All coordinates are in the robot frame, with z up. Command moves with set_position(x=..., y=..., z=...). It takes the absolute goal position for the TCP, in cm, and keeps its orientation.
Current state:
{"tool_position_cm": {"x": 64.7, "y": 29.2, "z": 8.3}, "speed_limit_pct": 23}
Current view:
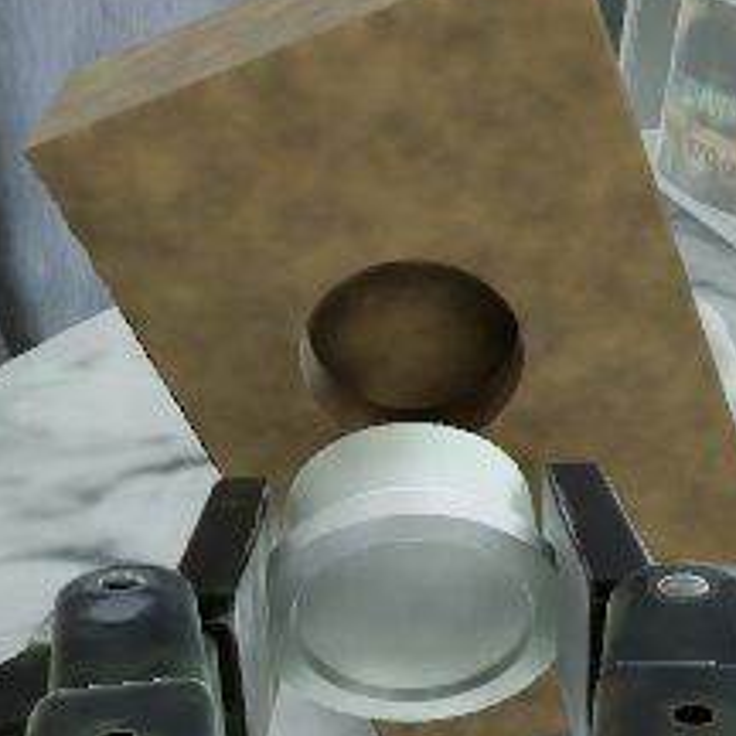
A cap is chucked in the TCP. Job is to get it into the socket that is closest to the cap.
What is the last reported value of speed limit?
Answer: 23%
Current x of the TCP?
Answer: 64.7 cm
